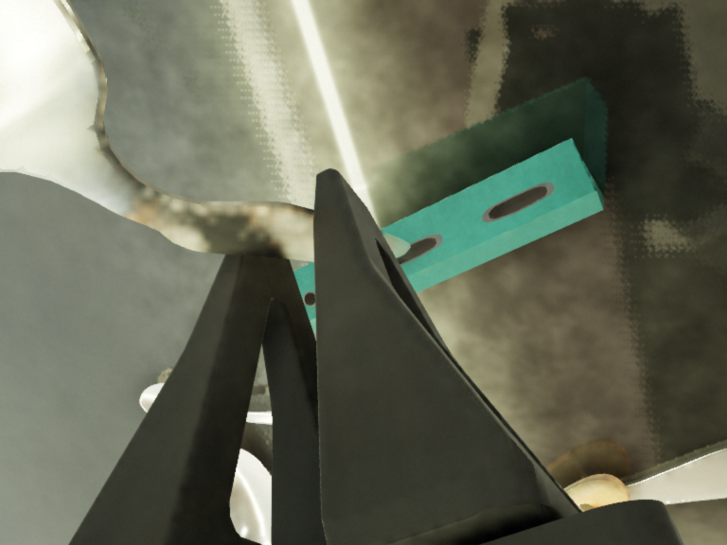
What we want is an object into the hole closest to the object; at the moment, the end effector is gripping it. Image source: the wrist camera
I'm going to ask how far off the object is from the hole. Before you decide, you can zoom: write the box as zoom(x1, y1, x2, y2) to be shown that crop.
zoom(350, 200, 460, 310)
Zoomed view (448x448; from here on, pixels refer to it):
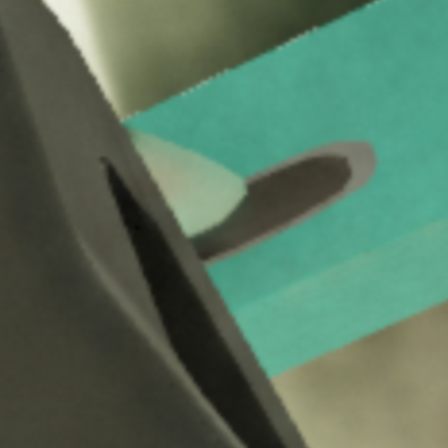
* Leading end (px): [185, 231]
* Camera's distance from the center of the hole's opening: 20.4 cm
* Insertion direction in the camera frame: [0.34, 0.05, 0.94]
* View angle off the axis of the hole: 17 degrees

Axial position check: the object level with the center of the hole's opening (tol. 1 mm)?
No
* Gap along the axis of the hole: 10.0 mm
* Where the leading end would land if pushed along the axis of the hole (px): [231, 241]

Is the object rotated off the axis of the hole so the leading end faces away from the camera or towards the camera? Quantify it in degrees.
0 degrees

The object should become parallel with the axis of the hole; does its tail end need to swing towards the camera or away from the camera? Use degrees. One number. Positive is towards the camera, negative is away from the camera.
0
